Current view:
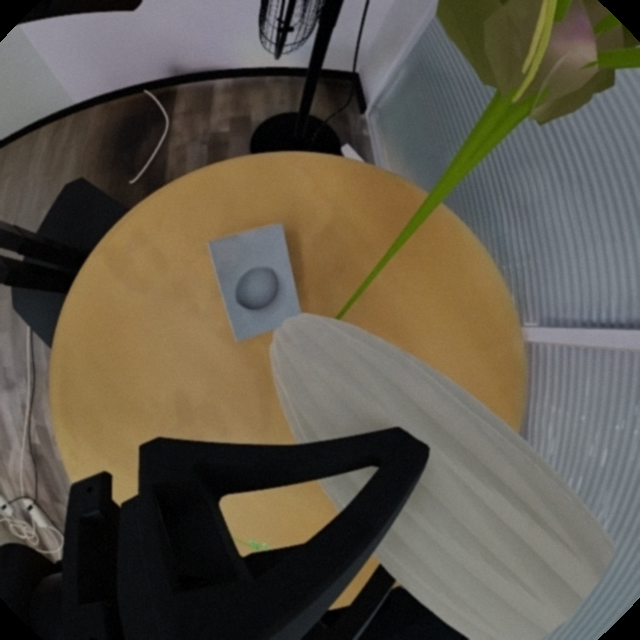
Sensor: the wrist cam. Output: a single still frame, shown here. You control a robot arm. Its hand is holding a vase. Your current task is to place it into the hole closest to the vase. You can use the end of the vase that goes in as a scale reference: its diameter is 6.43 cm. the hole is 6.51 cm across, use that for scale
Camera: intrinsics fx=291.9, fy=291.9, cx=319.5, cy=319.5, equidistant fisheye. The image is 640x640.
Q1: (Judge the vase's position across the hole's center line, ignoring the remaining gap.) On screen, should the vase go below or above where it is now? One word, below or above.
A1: above
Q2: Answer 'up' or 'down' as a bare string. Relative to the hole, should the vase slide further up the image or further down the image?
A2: up
